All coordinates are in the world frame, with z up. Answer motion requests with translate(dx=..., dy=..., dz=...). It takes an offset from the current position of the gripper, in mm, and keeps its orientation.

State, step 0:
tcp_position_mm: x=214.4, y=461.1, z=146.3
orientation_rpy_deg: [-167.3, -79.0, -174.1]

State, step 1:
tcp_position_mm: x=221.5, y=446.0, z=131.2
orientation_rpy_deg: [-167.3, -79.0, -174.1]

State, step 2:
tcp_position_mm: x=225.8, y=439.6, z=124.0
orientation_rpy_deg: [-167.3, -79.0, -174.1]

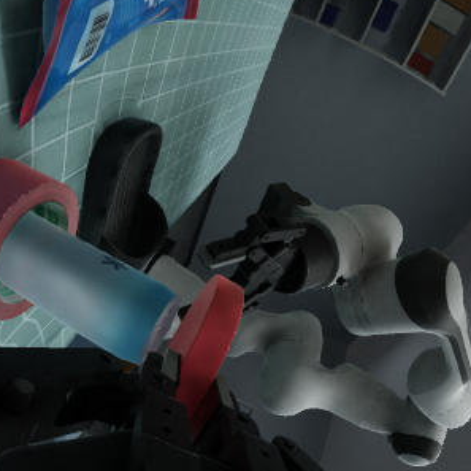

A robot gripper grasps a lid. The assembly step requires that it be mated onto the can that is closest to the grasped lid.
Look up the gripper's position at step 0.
x=214.4, y=461.1, z=146.3
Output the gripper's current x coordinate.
225.8 mm
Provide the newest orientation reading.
[-167.3, -79.0, -174.1]
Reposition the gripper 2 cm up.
translate(dx=0.0, dy=0.0, dz=20.0)
